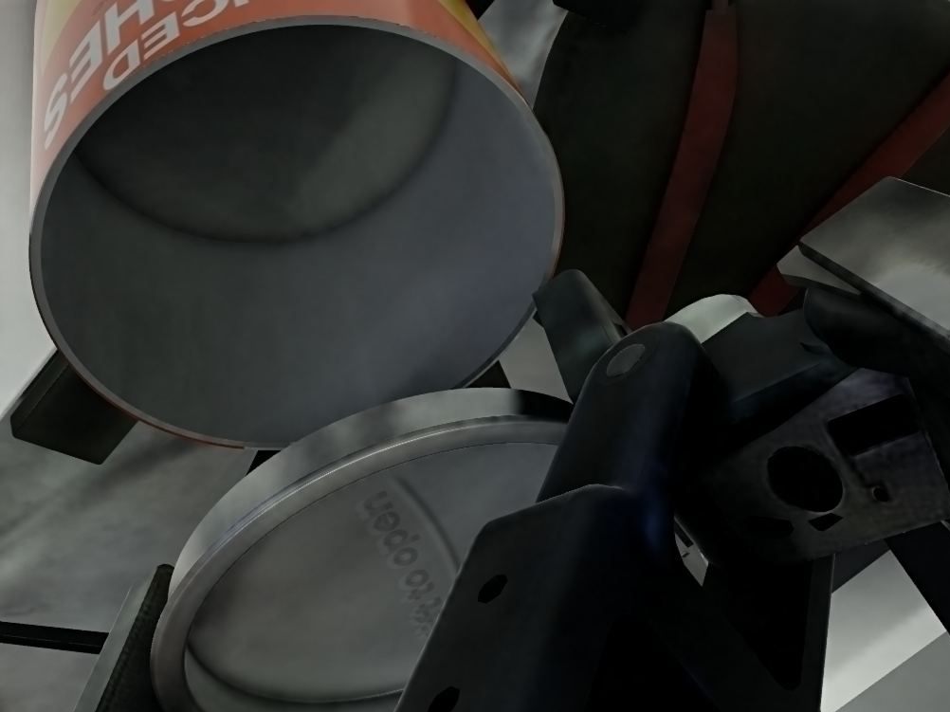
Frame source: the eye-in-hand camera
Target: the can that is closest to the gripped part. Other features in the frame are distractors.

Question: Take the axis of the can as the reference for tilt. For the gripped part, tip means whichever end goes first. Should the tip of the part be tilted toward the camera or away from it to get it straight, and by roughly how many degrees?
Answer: Away from the camera, 2°
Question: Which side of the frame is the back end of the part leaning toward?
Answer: Right
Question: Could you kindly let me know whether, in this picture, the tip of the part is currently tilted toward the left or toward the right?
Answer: The tip is tilted toward the left.
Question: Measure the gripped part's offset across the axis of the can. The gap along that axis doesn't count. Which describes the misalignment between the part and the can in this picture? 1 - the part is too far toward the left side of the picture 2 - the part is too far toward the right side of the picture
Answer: 2
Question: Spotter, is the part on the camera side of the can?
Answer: No
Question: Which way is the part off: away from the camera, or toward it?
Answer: away
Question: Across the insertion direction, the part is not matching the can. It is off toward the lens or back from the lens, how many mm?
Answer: Back from the lens, 31 mm.
